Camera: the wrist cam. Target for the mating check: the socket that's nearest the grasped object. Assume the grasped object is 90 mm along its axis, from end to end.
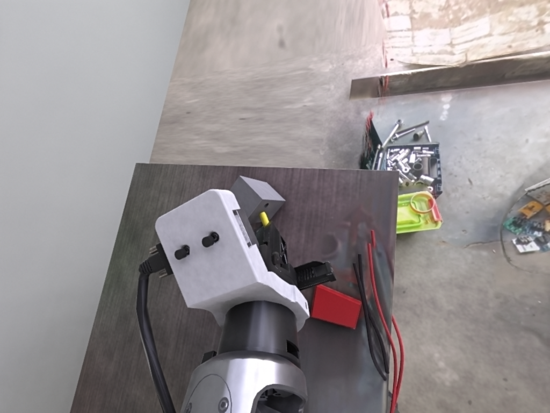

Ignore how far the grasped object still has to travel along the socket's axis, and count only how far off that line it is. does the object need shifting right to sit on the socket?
yes

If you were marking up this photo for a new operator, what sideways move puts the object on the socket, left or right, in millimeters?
Right, 10.1 mm

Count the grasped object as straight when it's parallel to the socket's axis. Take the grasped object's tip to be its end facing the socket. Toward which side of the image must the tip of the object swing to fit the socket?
Left
